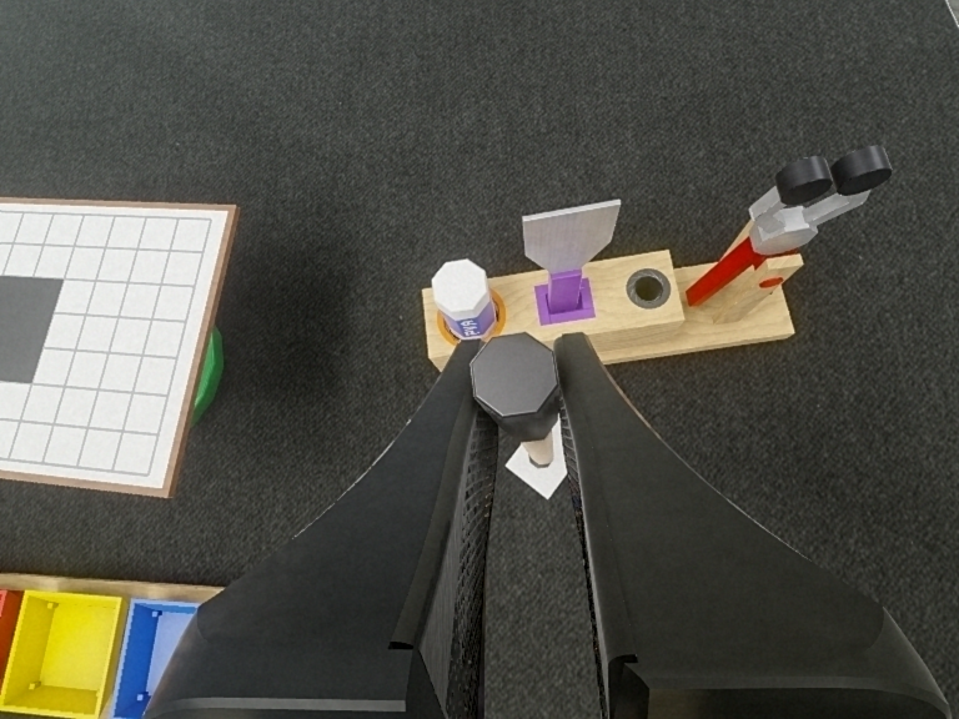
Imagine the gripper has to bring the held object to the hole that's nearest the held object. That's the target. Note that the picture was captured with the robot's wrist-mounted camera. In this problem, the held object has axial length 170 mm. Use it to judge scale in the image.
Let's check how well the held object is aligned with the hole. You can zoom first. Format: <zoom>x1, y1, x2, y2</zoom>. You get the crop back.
<zoom>470, 380, 600, 510</zoom>
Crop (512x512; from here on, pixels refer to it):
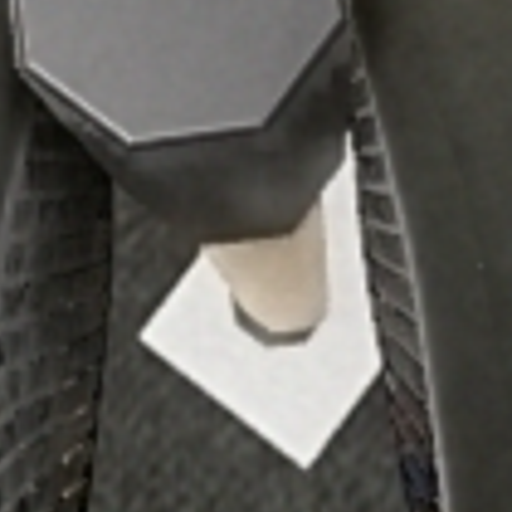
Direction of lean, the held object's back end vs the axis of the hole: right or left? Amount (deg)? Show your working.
Lower end at [285, 287]
50 mm back along its center line: [271, 250]
If it were straight, that would be at [283, 247]
The difference has a component of 12.0 px left
At about 10.65 px/mm, that's 12.0 / 10.65 = 1.1 mm
Its back end leans asin(1.1 / 50) = 1° that way, so its lower end points right
=> 1 degree left
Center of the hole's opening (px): [279, 297]
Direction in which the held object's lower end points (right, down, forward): [0.14, 0.24, 0.96]
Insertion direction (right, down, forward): [0.12, 0.25, 0.96]
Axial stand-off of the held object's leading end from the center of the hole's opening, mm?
Can't tell exactly from nearly end-on: roughly 4 to 33 mm. A look from the side would help.
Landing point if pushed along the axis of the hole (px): [285, 303]
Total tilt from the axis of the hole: 1 degree
